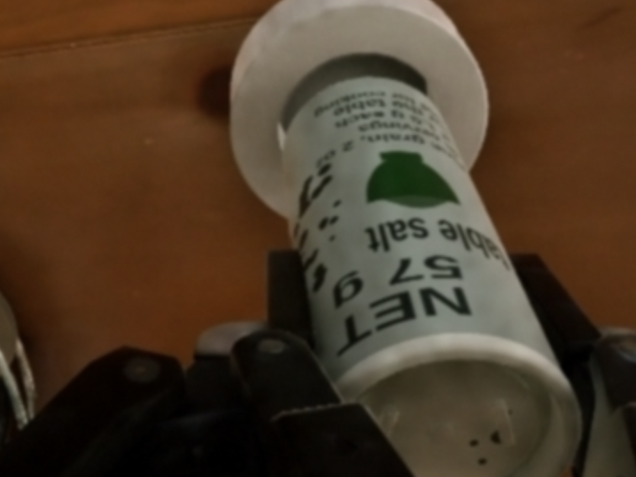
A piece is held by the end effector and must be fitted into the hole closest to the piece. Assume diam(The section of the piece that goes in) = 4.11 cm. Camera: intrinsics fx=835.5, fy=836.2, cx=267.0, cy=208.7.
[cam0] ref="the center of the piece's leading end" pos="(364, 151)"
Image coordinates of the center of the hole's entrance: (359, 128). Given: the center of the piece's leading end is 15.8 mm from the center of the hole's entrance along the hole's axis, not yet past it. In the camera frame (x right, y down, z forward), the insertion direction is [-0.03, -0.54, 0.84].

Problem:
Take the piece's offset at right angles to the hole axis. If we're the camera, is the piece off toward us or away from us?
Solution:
toward us

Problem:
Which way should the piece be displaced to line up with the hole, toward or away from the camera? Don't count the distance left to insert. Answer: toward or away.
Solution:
away

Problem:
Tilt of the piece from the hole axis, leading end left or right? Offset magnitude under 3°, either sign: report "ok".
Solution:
ok

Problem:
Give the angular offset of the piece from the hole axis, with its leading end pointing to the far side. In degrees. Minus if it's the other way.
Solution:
0
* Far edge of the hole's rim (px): (376, 194)
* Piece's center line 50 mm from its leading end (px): (395, 271)
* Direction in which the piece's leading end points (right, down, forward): [-0.03, -0.53, 0.85]
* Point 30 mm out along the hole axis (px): (374, 186)
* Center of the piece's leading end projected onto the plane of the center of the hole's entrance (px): (356, 122)
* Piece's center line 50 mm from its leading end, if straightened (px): (397, 272)
